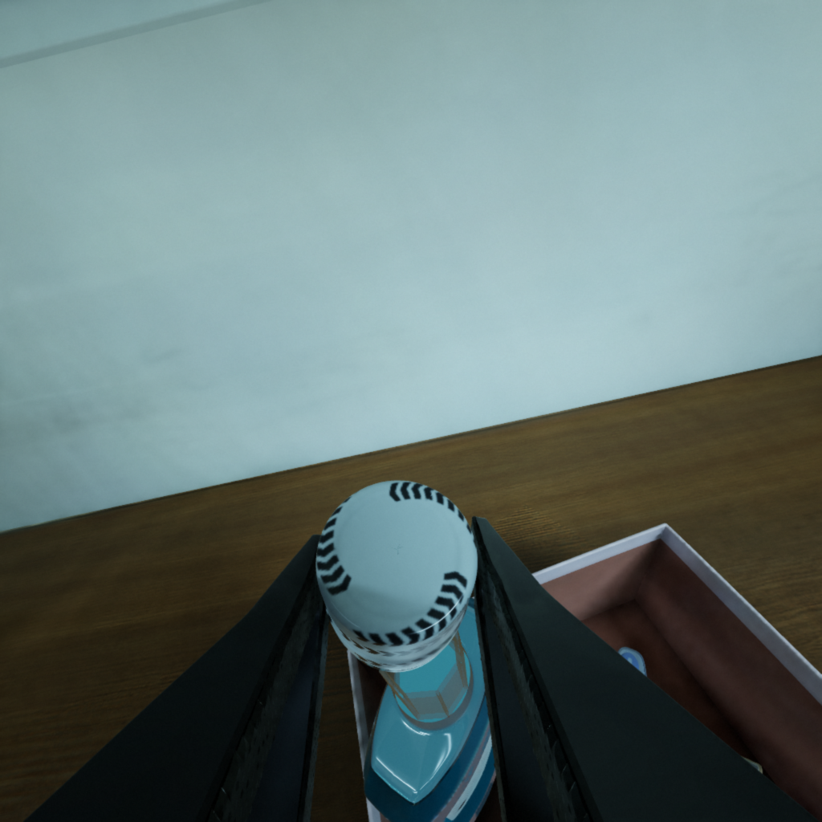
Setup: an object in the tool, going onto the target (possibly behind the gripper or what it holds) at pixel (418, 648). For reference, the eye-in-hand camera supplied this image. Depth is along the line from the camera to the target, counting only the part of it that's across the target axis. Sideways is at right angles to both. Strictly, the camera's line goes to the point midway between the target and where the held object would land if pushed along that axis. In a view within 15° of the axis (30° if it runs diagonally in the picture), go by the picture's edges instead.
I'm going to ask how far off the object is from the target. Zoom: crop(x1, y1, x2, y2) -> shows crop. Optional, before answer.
crop(230, 460, 540, 770)
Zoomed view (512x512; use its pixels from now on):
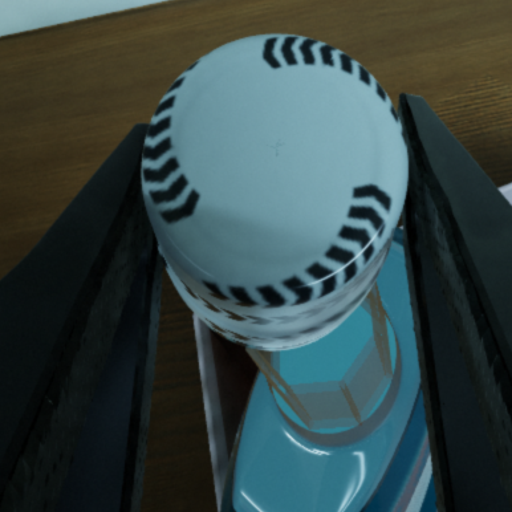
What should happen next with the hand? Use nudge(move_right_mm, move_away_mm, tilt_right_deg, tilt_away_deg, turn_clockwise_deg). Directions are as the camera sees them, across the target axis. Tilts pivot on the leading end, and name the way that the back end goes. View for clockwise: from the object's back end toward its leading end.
nudge(-0.4, -2.1, -6, 14, 0)
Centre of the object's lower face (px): [275, 225]
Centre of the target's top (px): [311, 310]
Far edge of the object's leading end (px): [235, 133]
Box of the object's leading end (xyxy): [170, 124, 377, 351]
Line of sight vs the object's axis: 14 deg
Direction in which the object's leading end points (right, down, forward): [-0.03, 0.65, 0.76]
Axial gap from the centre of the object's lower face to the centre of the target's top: 31 mm
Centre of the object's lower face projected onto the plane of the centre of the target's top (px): [308, 298]
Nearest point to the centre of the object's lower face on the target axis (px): [278, 239]
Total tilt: 16 deg
